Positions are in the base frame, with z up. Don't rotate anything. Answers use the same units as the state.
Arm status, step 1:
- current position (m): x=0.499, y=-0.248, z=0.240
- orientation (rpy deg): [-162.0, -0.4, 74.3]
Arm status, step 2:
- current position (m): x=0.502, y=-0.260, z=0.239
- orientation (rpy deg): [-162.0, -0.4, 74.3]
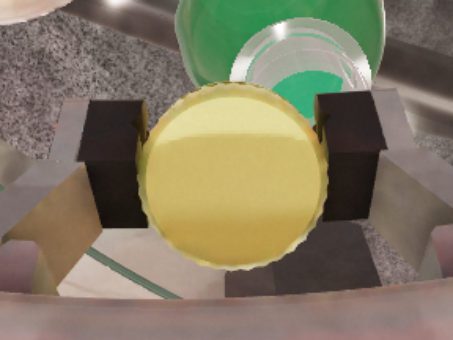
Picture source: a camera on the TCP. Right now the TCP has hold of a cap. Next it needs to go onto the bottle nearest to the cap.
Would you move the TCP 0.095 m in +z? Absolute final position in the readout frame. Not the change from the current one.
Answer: x=0.502, y=-0.260, z=0.334
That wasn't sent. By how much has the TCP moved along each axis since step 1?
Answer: x=0.003, y=-0.012, z=-0.001
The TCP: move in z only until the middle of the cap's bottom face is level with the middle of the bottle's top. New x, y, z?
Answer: x=0.502, y=-0.260, z=0.224
